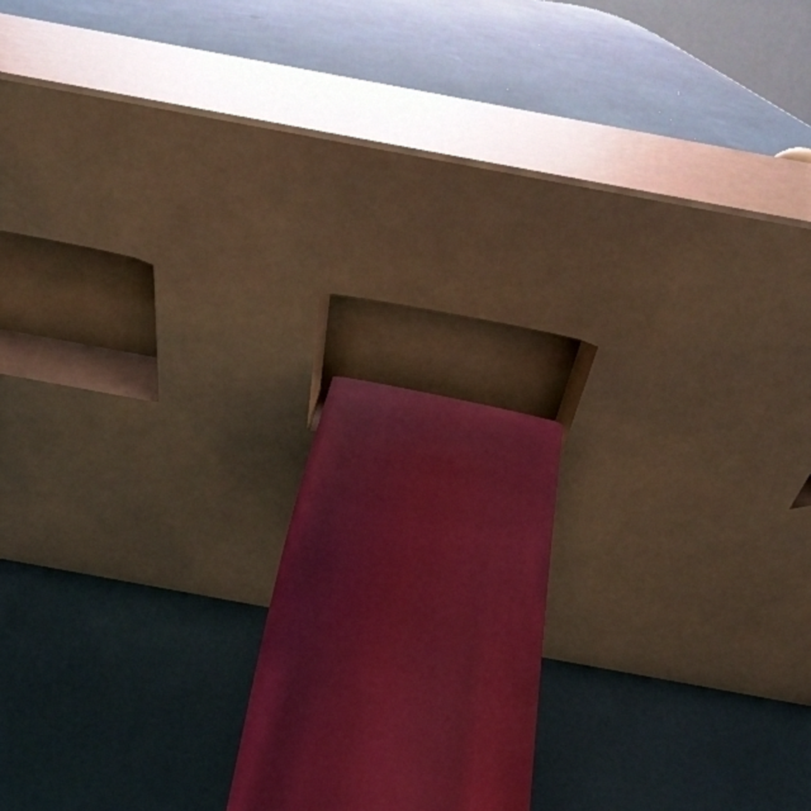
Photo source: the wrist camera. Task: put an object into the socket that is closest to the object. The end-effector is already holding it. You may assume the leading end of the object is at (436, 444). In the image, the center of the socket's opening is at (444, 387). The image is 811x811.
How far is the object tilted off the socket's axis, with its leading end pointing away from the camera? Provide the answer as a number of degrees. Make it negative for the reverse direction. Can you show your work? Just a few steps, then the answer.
If it were straight, the object would be seen about 40° from end-on
It's seen about 44° from end-on
Its rear end leans 44 - 40 = 4° farther from the camera, so its leading end points closer to the camera
Final answer: -4

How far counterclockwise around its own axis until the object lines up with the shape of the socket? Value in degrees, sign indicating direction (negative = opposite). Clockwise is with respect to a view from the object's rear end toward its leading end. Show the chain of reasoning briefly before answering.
Across its leading end, its midline runs from (327, 422) to (546, 466)
Matched to the socket, that would run from (326, 424) to (547, 465)
So it's rolled about 1° clockwise
Final answer: 1

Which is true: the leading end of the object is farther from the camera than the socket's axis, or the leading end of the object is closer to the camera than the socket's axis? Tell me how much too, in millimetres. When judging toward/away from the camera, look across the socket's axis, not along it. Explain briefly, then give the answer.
Leading end at (436, 444), socket at (444, 387)
Gap along the axis ≈ 2.2 mm
Pushed straight in, it lands at (438, 435)
Its miss has a component of 47.7 px farther from the camera
Scale that way ≈ 5.51 px/mm
Offset = 47.7 / 5.51 = 8.7 mm
Final answer: Farther, 8.7 mm

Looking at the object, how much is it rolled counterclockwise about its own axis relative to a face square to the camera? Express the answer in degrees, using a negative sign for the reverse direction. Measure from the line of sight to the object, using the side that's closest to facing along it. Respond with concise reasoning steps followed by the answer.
Across its leading end, its midline runs from (327, 422) to (546, 466)
Square to the camera, that would run from (326, 429) to (548, 460)
So it's rolled about 5° clockwise
Final answer: -5

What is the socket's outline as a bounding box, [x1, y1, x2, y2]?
[306, 289, 600, 475]

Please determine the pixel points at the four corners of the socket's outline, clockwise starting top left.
(320, 289), (600, 340), (554, 475), (306, 429)

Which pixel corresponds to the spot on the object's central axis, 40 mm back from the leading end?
(401, 695)

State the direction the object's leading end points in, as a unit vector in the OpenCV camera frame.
[0.12, -0.65, 0.75]

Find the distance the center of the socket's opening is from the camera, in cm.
12.0 cm

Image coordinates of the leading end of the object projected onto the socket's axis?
(443, 397)

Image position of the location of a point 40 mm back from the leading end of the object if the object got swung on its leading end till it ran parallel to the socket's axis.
(408, 682)
